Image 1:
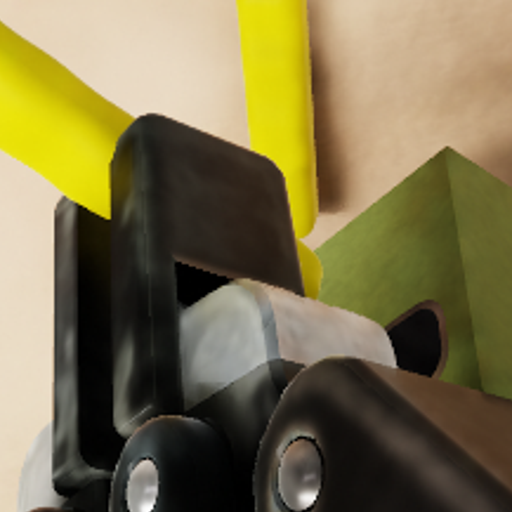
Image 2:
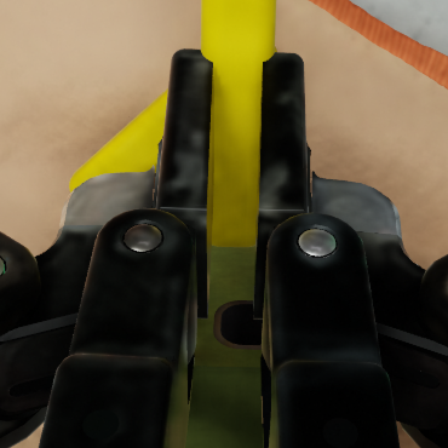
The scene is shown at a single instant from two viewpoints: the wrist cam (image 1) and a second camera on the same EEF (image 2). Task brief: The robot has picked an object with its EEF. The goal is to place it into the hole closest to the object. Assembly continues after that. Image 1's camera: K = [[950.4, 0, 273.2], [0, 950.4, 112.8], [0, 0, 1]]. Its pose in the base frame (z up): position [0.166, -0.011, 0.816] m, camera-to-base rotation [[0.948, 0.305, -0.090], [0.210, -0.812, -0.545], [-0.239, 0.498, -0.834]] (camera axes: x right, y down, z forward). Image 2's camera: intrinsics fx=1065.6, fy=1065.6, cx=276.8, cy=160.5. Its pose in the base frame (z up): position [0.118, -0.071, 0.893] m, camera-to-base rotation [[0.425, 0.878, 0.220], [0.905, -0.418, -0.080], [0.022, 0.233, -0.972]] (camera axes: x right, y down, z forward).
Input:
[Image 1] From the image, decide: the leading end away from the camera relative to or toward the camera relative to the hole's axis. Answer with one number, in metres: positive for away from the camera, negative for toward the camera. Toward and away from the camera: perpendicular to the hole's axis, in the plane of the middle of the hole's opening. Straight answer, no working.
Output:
0.0060
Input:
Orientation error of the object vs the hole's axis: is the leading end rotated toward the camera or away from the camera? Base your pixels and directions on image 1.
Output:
Toward
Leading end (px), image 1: (303, 302)
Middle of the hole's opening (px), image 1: (406, 355)
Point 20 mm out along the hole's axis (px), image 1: (285, 291)
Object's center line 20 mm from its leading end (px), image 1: (180, 214)
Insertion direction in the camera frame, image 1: [0.79, 0.48, 0.39]
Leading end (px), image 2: (233, 242)
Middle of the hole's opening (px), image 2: (256, 324)
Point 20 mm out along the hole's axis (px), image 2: (260, 223)
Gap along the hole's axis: 0.0136 m
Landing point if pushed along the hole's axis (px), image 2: (231, 308)
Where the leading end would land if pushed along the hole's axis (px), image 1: (382, 343)
